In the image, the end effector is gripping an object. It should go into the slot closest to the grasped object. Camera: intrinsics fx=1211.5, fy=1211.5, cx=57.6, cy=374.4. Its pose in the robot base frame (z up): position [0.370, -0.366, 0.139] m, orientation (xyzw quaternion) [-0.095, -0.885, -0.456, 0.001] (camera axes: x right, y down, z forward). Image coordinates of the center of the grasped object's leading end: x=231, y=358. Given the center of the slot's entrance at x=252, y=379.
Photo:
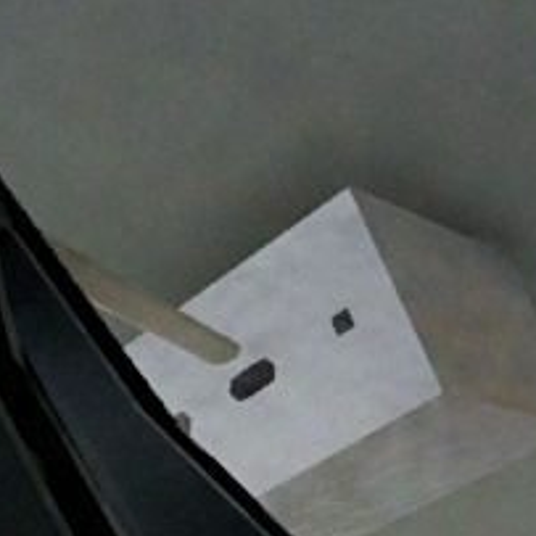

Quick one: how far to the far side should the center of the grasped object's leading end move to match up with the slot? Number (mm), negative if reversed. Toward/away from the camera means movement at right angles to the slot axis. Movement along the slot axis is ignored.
-2
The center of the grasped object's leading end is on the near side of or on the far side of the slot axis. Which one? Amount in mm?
2 mm to the far side
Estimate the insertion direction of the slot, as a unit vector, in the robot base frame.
[-0.61, 0.75, -0.25]
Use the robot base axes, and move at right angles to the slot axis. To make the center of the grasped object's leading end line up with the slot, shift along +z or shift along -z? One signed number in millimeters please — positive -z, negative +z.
-3
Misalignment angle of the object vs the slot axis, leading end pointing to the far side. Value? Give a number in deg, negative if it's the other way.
8
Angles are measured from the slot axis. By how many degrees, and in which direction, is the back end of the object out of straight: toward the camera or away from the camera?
8°, toward the camera
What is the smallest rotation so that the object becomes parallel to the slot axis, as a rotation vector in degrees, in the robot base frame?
[-3, 1, 11]
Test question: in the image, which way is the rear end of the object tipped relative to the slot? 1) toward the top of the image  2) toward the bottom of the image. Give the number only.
1
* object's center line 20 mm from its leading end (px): x=167, y=322
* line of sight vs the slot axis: 36°
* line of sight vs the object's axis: 30°
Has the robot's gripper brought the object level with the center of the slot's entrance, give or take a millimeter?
no
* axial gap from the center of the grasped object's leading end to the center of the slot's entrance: 4 mm
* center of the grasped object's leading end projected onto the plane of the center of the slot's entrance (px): x=245, y=361
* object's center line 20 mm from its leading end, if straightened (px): x=146, y=339
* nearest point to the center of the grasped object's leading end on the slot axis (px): x=237, y=376
